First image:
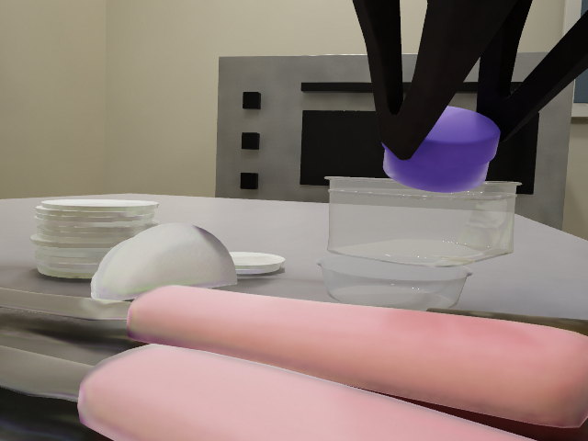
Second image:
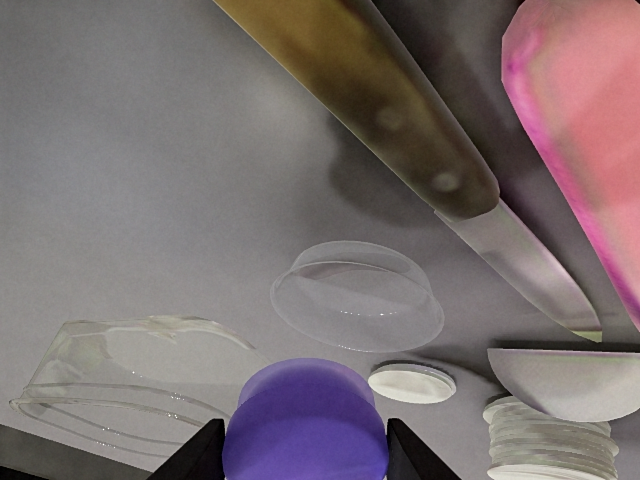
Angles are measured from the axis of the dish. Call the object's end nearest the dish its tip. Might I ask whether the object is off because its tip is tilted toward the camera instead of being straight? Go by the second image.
No
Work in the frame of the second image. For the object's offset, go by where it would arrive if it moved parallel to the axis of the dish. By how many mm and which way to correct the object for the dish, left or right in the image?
8.9 mm right
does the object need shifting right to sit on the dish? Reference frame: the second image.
yes
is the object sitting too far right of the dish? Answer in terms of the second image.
no
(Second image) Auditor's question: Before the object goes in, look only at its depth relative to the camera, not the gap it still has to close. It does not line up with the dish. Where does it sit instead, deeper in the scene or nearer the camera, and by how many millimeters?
Nearer the camera, 10.3 mm
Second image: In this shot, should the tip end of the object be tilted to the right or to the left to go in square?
It should be tilted to the right.
